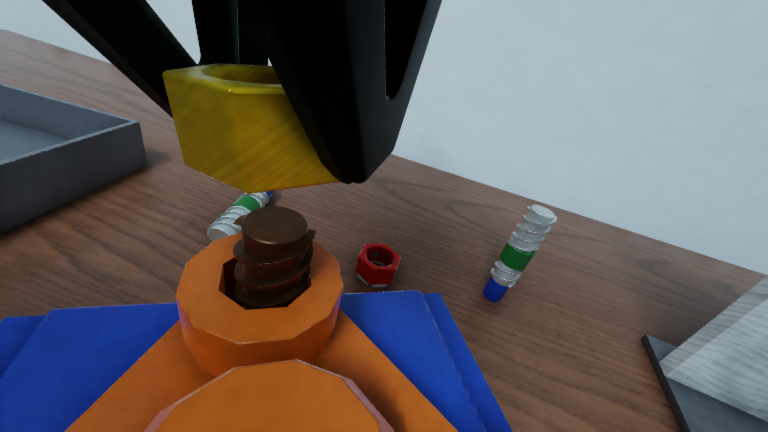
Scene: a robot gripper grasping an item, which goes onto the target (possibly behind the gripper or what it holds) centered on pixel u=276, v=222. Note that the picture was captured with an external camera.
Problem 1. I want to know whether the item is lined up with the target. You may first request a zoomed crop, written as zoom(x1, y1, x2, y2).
zoom(70, 10, 380, 320)
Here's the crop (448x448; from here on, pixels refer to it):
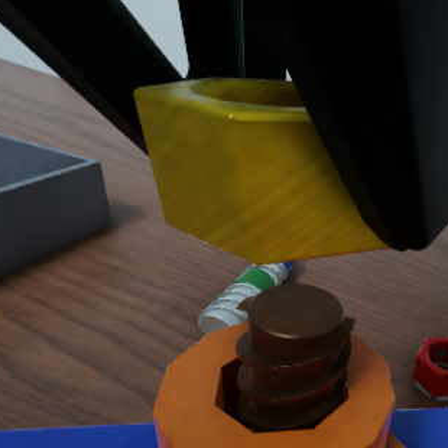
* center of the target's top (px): x=297, y=307
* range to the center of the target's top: 8.3 cm
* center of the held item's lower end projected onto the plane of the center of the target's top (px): x=299, y=327
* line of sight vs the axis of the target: 54°
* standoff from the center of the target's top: 20.4 mm
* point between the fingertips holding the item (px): x=326, y=200
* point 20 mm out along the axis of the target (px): x=303, y=201
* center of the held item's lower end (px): x=305, y=215
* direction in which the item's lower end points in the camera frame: [-0.09, 0.86, 0.50]
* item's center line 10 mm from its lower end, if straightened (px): x=309, y=145
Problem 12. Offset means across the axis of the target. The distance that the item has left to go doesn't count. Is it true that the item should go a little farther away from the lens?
Yes
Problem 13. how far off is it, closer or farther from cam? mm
closer, 5.5 mm
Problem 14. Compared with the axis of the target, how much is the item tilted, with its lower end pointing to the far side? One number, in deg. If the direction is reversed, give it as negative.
-5
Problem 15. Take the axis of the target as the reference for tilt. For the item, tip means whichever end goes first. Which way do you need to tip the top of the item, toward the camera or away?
toward
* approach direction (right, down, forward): [-0.23, 0.82, 0.53]
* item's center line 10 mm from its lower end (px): x=299, y=142
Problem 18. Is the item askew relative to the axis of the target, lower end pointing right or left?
right
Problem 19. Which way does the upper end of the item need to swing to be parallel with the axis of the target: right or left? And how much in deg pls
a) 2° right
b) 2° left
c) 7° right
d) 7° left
c
